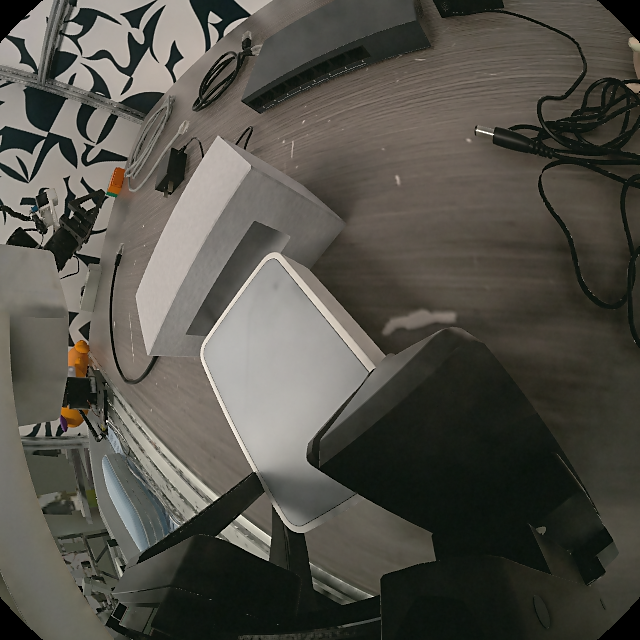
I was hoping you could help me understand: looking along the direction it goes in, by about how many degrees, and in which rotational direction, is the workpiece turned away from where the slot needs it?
6° clockwise
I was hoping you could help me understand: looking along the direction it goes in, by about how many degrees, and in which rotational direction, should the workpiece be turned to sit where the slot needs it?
6° counterclockwise
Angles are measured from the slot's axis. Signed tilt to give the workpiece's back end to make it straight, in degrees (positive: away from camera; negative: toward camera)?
+3°
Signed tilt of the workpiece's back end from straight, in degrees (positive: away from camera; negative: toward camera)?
-3°
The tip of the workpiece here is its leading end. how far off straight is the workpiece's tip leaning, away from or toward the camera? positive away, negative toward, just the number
+3°
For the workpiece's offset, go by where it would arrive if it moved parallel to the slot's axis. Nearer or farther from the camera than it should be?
farther
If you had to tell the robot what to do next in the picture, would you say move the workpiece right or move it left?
I'd say move it left.
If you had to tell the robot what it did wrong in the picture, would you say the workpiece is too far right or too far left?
I'd say it's too far right.
